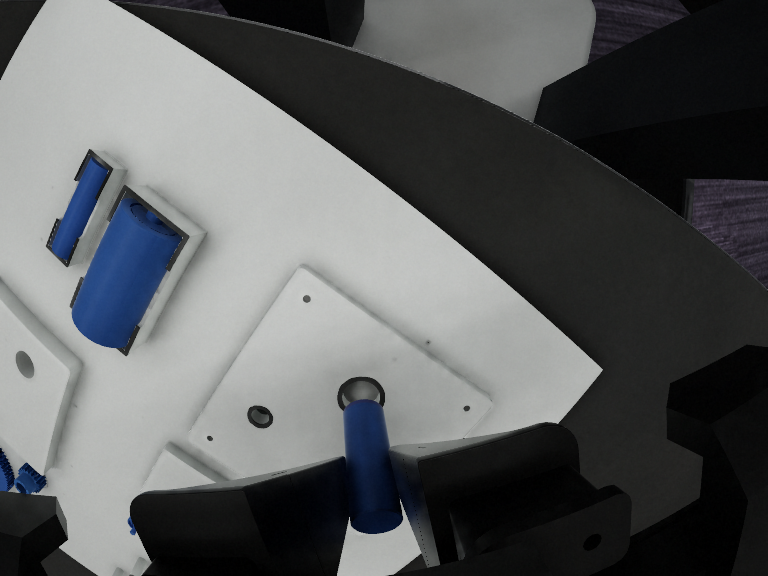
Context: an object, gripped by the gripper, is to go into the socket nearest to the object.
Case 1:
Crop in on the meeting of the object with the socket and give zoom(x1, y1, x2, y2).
zoom(210, 260, 500, 550)
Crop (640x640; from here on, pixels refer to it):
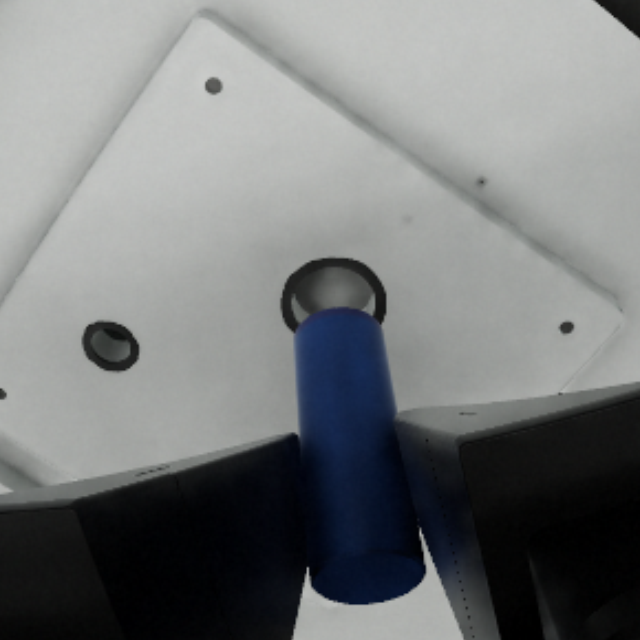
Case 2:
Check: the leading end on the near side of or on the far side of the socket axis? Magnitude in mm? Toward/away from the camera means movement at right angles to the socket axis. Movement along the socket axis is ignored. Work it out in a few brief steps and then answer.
Leading end at [338, 338], socket at [333, 304]
Gap along the axis ≈ 24.1 mm
Pushed straight in, it lands at [336, 277]
Its miss has a component of 26.3 px to the near side
Scale that way ≈ 4.29 px/mm
Offset = 26.3 / 4.29 = 6.1 mm
Final answer: 6.1 mm to the near side
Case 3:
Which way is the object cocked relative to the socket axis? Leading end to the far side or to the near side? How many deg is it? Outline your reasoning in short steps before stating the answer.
If it were straight, the object would be seen about 31° from end-on
It's seen about 45° from end-on
Its back end leans 45 - 31 = 14° to the far side, so its leading end points to the near side
Final answer: 14° to the near side
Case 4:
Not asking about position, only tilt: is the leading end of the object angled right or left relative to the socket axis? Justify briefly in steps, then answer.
Leading end at [338, 338]
30 mm back along its center line: [355, 472]
If it were straight, that would be at [342, 440]
The difference has a component of 12.0 px right
At about 6.68 px/mm, that's 12.0 / 6.68 = 1.8 mm
Its back end leans asin(1.8 / 30) = 3° that way, so its leading end points left
Final answer: left
